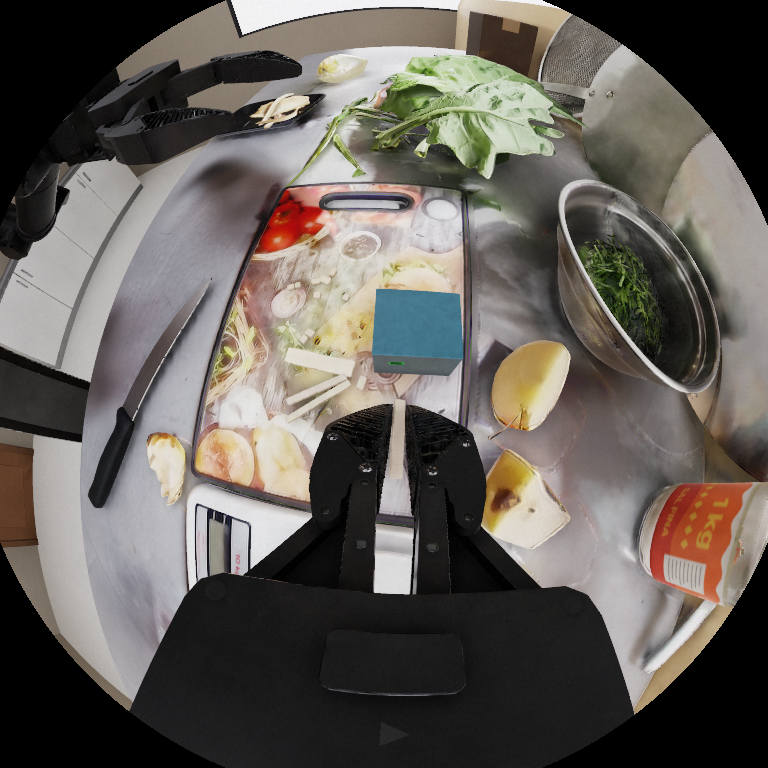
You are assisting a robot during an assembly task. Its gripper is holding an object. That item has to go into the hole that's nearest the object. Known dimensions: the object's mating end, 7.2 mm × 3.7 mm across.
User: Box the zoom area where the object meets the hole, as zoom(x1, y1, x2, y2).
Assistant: zoom(310, 340, 450, 480)
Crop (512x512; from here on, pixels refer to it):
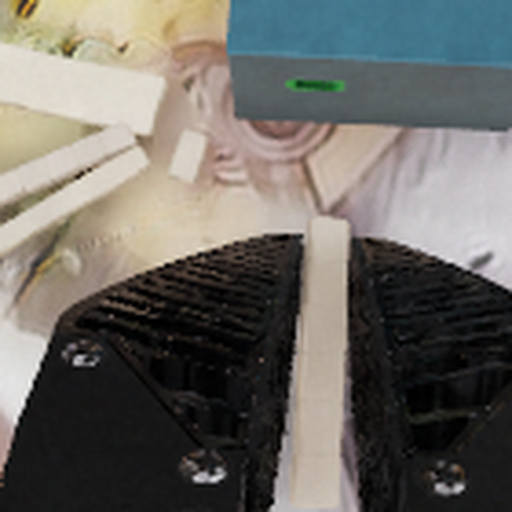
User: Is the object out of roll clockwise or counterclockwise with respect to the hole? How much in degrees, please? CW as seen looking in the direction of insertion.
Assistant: Hard to tell from this view: somewhere between 43.0 deg clockwise and 4.0 deg clockwise. I'd look again from closer, or from another side.
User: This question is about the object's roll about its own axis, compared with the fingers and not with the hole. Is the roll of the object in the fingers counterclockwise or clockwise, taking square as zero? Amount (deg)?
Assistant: Hard to tell from this view: probably between 34.0 deg clockwise and 4.0 deg counterclockwise. A closer look or another angle would help.
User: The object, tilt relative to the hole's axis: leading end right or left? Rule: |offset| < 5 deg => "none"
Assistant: none
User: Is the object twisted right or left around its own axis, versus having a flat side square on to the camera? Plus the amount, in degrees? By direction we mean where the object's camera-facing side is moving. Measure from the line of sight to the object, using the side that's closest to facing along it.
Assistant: Unclear from this view: somewhere between 8.0 deg left and 31.0 deg right. A closer look or another angle would help.
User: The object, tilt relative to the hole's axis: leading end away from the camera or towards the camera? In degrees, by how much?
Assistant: 0.7 deg away
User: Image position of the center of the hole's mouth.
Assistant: (315, 85)
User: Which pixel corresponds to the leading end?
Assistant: (328, 218)
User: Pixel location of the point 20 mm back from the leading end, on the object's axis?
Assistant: (322, 342)
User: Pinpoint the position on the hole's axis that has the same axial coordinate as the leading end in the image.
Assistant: (310, 218)
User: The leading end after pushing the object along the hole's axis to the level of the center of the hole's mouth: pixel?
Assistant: (332, 85)
